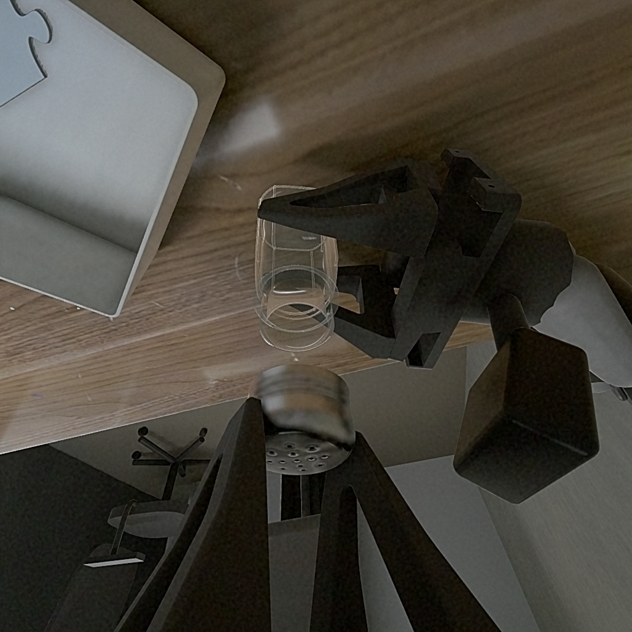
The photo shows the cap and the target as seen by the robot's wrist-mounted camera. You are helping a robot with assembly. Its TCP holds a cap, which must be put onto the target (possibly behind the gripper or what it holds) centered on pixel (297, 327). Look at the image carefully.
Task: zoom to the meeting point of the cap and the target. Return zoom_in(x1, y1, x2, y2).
zoom_in(160, 310, 400, 550)
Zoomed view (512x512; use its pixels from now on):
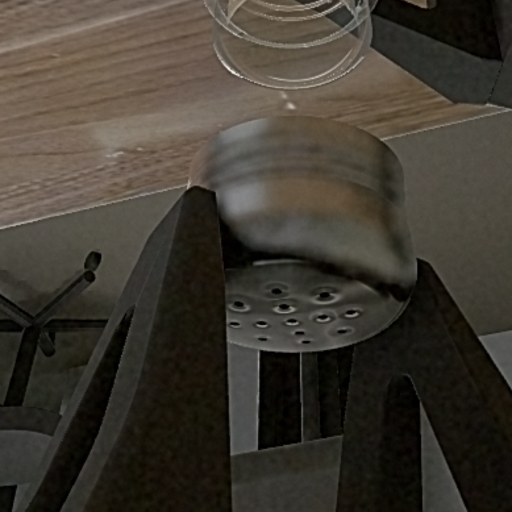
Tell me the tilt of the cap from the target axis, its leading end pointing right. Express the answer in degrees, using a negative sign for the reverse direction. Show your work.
Leading end at (297, 182)
20 mm back along its center line: (292, 310)
If it were straight, that would be at (300, 310)
The difference has a component of 7.6 px left
At about 7.46 px/mm, that's 7.6 / 7.46 = 1.0 mm
Its tail end leans asin(1.0 / 20) = 3° that way, so its leading end points right
Answer: 3
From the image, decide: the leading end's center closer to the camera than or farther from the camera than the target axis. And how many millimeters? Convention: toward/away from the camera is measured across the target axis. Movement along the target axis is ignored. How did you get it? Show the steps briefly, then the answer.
Leading end at (297, 182), target at (292, 38)
Gap along the axis ≈ 30.1 mm
Pushed straight on, it lands at (293, 44)
Its miss has a component of 6.8 px farther from the camera
Scale that way ≈ 3.75 px/mm
Offset = 6.8 / 3.75 = 1.8 mm
Answer: 1.8 mm farther
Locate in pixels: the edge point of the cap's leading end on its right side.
(403, 182)
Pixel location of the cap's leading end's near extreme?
(295, 114)
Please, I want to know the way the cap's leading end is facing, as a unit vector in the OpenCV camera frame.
[-0.01, -0.67, 0.74]
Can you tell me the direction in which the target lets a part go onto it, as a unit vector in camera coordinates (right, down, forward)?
[-0.06, -0.68, 0.73]
